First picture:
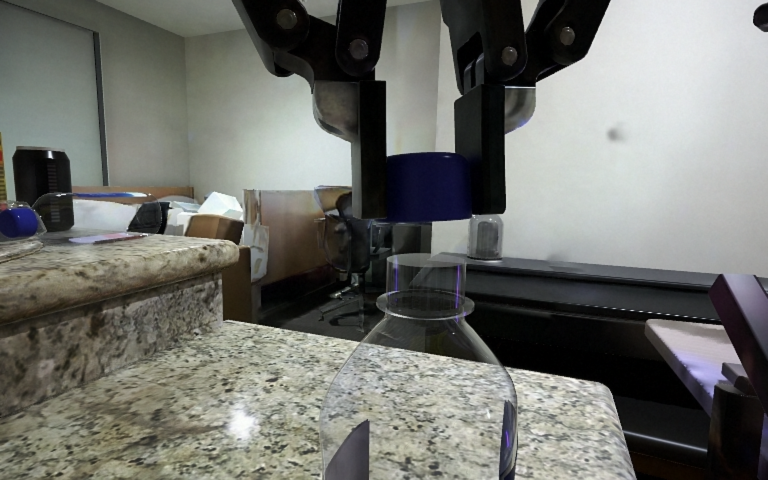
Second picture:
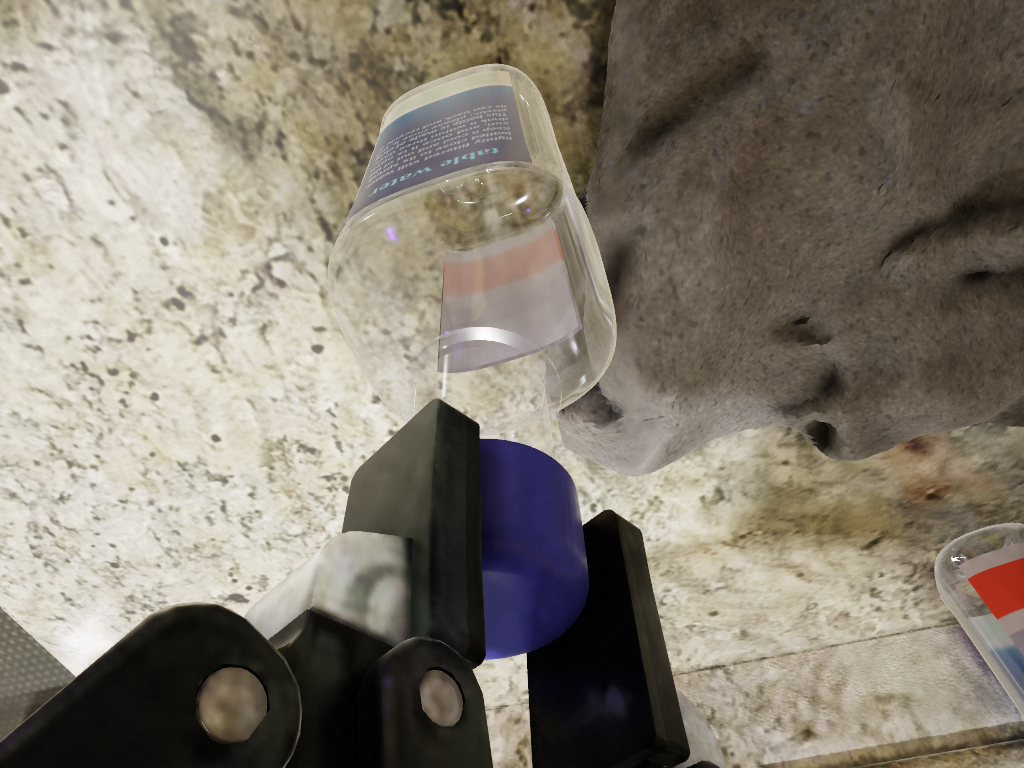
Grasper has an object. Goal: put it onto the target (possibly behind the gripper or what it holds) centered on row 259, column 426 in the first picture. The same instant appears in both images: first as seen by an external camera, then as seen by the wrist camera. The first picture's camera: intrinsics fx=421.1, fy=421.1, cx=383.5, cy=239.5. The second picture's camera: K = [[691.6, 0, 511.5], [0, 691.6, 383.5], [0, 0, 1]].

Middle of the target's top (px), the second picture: (481, 447)
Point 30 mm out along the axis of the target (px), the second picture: (483, 584)
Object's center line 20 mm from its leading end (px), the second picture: (484, 615)
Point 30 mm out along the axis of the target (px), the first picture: (429, 164)
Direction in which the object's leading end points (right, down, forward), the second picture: [-0.05, -0.63, 0.77]
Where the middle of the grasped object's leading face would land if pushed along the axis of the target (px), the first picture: (421, 258)
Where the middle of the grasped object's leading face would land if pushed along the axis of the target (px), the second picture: (481, 455)
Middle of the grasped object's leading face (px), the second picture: (482, 506)
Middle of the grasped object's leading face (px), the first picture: (422, 220)
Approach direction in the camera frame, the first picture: [-0.02, 0.99, 0.13]

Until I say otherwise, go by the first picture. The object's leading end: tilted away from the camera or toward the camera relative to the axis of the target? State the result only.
Toward

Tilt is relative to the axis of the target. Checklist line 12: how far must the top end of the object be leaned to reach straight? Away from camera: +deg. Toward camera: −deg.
-2°
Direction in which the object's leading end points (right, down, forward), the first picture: [0.04, 1.00, 0.08]

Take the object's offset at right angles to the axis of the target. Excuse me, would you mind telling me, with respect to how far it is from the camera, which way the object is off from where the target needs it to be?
Too far from the camera

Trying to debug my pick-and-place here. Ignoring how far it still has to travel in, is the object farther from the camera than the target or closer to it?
Farther
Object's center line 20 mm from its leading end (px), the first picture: (420, 156)

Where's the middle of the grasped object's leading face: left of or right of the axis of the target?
Left

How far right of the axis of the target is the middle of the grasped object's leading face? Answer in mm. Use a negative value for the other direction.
-1.6

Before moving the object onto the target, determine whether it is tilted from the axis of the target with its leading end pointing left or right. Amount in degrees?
Right, 4 degrees

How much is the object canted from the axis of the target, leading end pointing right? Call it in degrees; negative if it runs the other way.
4
